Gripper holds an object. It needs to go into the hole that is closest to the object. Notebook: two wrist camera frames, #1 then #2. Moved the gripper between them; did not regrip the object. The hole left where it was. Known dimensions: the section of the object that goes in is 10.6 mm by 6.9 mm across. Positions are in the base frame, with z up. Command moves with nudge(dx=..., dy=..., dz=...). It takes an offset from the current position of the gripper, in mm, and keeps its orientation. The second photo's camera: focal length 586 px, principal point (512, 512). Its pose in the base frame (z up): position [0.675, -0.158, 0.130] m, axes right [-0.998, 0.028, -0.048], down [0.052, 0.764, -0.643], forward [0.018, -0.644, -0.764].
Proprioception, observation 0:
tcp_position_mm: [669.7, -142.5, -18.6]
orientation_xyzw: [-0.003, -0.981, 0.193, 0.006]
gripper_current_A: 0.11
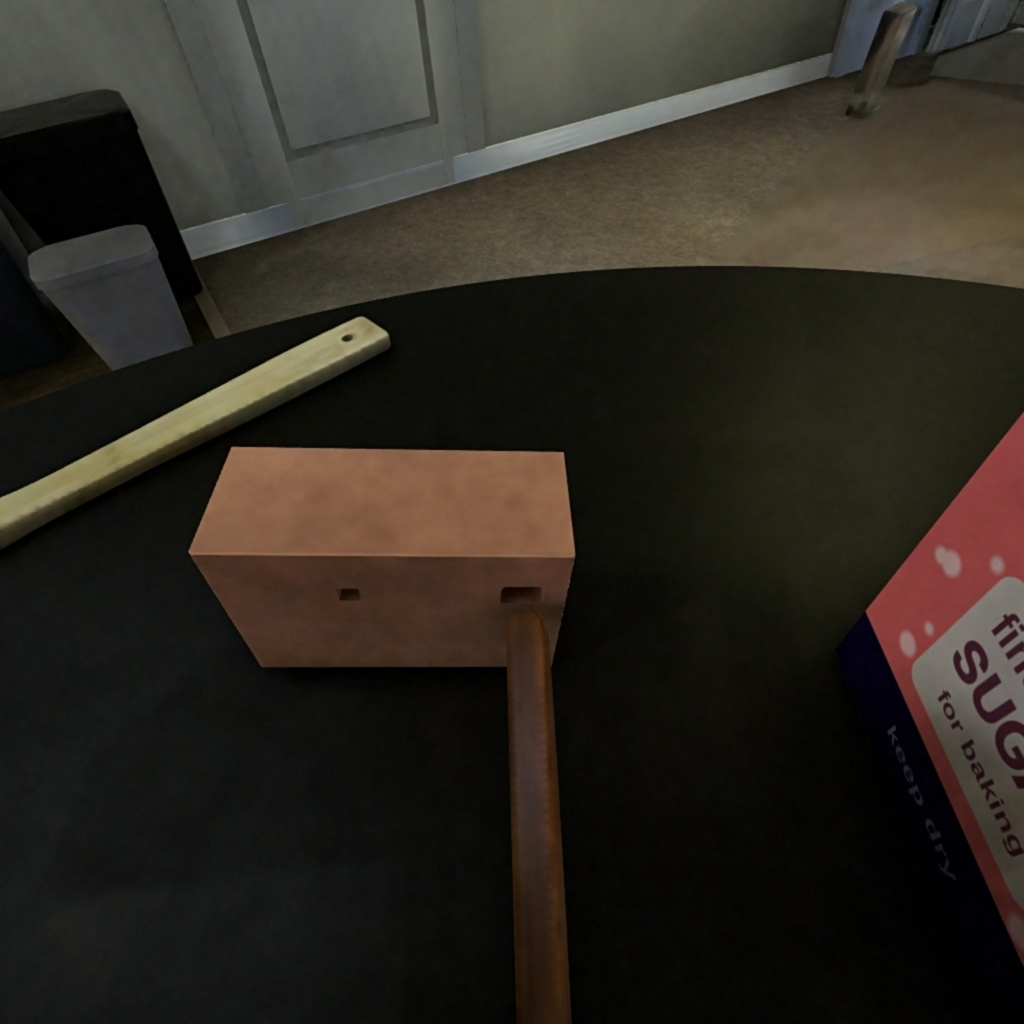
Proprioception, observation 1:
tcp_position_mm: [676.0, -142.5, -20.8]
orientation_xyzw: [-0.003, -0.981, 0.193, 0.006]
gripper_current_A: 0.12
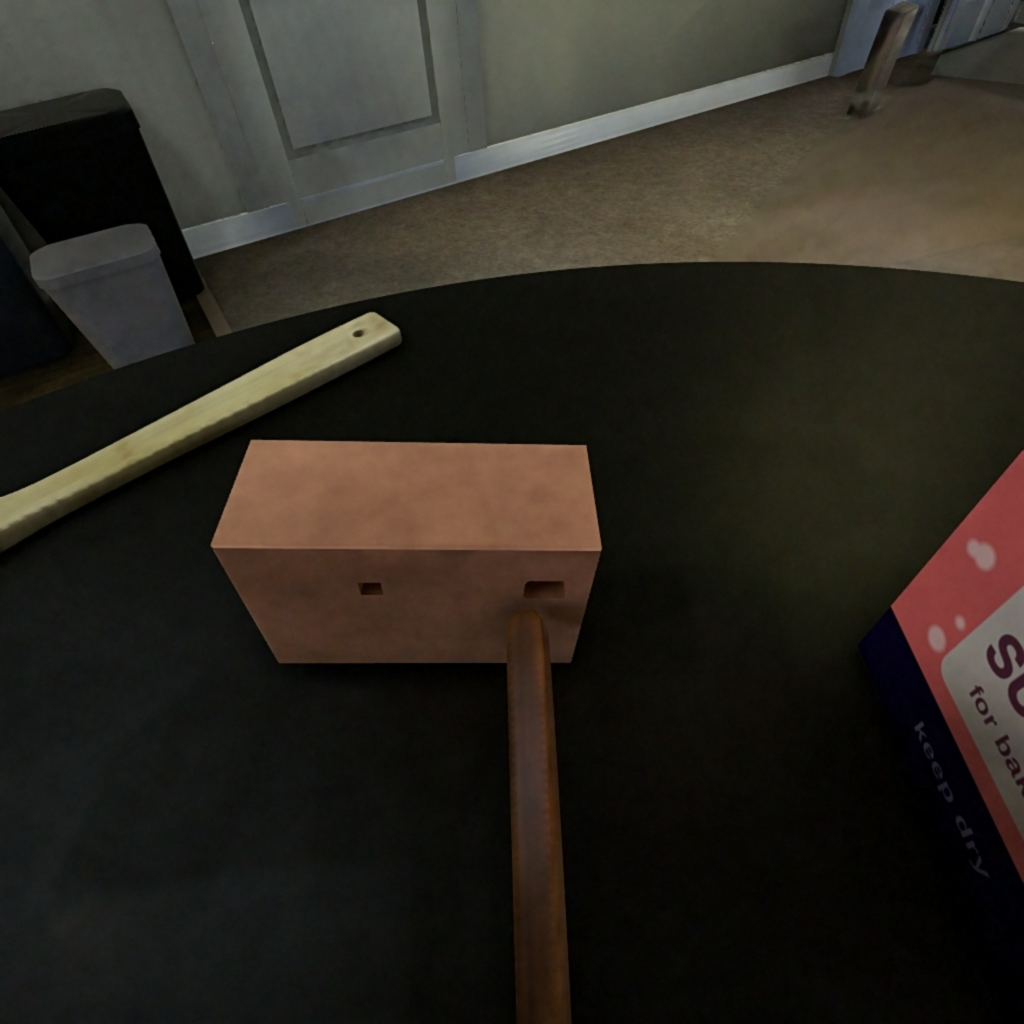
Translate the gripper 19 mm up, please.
nudge(dx=0.0, dy=0.0, dz=19.0)

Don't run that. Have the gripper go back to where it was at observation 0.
nudge(dx=-6.3, dy=0.0, dz=2.2)

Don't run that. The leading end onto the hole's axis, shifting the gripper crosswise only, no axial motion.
nudge(dx=-5.5, dy=0.0, dz=5.9)
